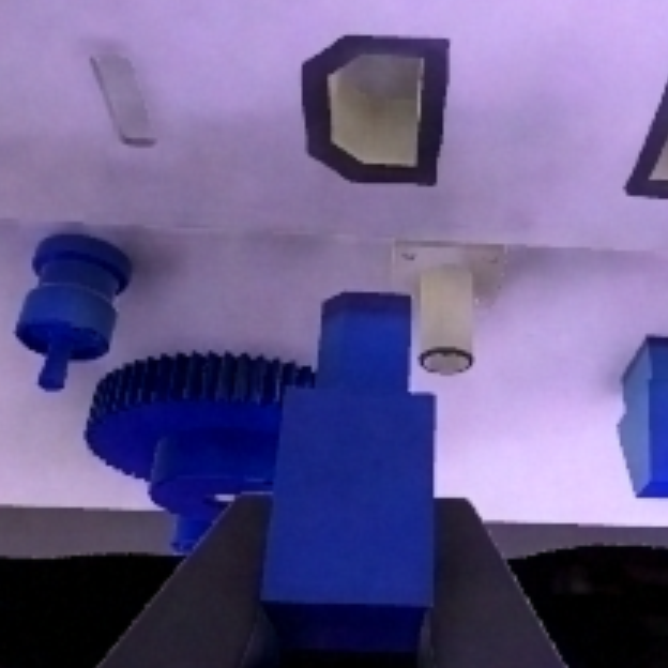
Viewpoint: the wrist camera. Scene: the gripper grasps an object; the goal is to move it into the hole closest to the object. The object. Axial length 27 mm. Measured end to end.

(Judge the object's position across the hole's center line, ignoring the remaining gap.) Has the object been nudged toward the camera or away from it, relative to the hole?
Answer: Away from it
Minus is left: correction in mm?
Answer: -0.7 mm
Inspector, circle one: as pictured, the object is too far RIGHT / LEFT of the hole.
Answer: Right
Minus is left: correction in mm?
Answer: -0.7 mm
